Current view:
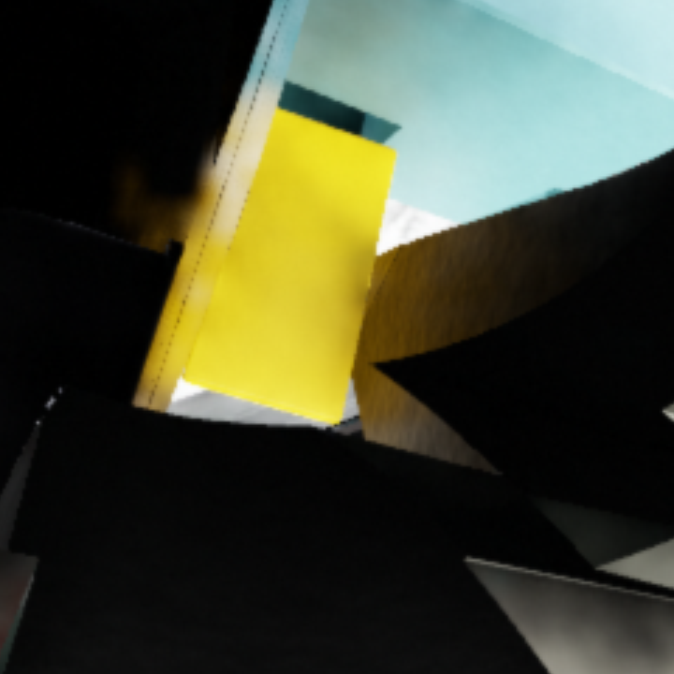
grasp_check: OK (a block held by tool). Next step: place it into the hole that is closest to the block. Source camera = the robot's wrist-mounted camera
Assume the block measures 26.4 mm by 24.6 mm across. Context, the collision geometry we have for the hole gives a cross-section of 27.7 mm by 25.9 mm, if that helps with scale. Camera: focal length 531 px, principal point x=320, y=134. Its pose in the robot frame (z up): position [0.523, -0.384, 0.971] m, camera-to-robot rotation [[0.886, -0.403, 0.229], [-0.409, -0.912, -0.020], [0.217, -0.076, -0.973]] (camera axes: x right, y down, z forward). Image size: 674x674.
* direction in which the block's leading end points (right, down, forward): [0.25, -0.87, 0.43]
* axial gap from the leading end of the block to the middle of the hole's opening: 2.6 mm

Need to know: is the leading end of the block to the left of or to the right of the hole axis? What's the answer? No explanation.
right
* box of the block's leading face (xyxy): [255, 104, 399, 184]
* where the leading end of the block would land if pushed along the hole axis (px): x=324, y=138
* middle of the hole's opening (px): x=317, y=127

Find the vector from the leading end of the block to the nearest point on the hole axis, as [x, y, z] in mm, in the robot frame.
[-1.3, 2.9, 3.4]

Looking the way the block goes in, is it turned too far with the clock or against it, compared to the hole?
Against it

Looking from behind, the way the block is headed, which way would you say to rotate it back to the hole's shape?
Clockwise.
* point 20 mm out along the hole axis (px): x=293, y=214
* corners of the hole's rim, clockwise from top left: x=271, y=74, x=403, y=126, x=352, y=168, x=243, y=127

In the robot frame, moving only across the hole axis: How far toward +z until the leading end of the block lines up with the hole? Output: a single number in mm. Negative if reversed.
3.4

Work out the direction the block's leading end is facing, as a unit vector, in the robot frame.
[0.67, 0.68, -0.30]
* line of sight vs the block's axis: 66°
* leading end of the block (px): x=321, y=148

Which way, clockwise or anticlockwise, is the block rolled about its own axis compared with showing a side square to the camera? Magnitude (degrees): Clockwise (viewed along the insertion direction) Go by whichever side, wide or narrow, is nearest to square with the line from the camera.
clockwise, 8°
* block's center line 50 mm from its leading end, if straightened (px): x=255, y=398

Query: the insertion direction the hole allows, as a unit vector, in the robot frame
[0.66, 0.68, -0.33]
